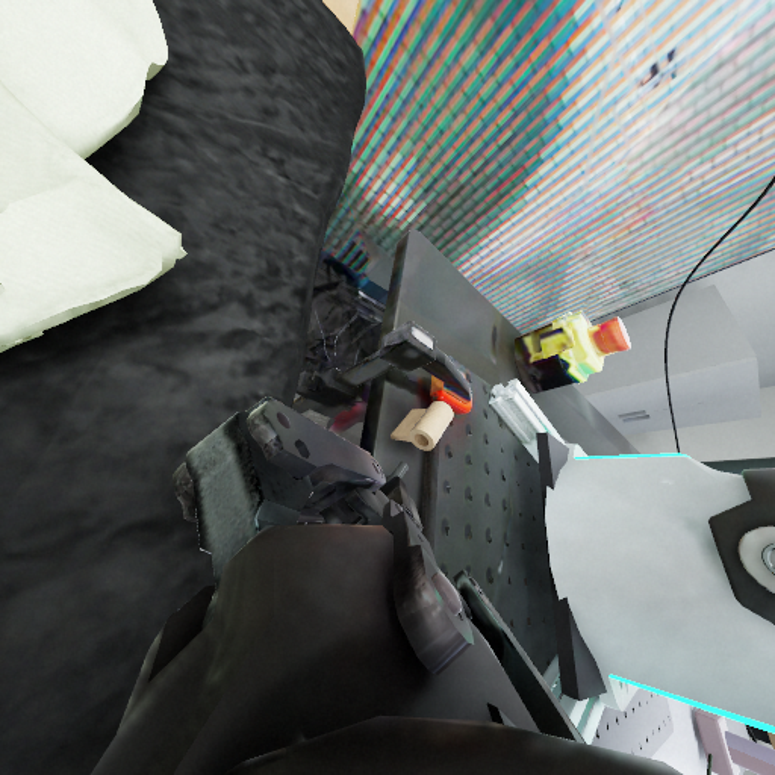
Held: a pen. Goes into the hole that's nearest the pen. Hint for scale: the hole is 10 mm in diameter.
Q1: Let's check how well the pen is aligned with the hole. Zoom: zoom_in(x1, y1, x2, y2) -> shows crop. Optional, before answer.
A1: zoom_in(340, 400, 500, 560)
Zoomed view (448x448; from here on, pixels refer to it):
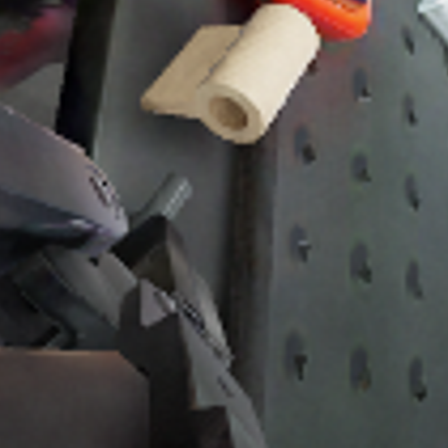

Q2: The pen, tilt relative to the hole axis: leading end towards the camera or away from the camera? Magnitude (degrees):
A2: Unclear from this view: somewhere between 37° towards and 5° towards. A closer look or another angle would help.

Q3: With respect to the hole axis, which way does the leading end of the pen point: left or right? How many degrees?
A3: Can't tell exactly from this view: probably between 16° left and 16° right. I'd look again from closer, or from another side.
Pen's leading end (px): [180, 181]
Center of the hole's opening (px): [227, 112]
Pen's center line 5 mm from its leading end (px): [166, 200]
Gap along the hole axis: 22.1 mm
